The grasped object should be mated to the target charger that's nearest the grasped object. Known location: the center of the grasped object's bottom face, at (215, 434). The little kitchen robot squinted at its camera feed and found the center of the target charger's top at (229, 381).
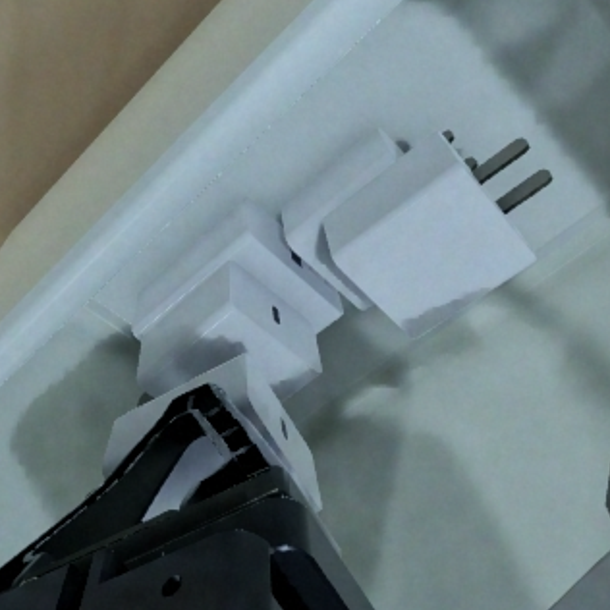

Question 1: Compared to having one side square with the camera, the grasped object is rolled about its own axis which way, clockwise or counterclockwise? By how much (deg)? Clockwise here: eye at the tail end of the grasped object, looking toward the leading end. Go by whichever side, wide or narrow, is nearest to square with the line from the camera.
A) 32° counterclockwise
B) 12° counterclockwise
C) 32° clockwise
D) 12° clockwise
A

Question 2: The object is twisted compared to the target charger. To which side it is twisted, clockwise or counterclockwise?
Clockwise

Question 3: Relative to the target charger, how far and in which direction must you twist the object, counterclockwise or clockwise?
Twist it 16° counterclockwise.

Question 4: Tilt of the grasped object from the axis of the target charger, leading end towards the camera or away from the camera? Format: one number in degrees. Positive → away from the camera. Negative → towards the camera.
13

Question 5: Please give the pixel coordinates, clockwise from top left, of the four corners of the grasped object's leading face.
(115, 417), (247, 349), (311, 451), (186, 511)

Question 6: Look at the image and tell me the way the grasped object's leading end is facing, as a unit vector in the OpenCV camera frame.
[-0.02, -0.35, 0.94]

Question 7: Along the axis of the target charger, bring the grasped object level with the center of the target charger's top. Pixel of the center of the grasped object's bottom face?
(215, 385)

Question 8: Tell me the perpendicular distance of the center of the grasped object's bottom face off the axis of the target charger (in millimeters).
4.5 mm
